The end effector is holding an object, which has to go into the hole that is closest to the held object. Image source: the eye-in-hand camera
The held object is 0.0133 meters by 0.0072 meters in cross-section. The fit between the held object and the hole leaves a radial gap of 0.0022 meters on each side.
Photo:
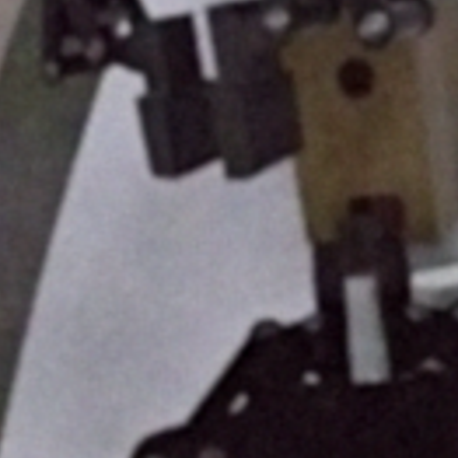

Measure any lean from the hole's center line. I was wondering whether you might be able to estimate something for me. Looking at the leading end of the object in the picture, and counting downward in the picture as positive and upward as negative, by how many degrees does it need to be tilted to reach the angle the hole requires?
+4.4°

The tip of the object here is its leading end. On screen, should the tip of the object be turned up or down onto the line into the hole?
down

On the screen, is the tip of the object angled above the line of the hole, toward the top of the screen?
Yes

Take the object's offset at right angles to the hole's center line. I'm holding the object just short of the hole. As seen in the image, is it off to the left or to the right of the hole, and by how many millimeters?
To the left, 3 mm

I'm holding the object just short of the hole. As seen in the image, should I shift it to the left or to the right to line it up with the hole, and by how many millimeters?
To the right, 3 mm

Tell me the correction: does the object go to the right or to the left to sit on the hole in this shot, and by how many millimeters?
To the right, 3 millimeters

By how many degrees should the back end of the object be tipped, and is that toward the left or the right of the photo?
26.3°, toward the left.

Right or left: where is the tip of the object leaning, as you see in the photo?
left

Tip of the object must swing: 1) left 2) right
2
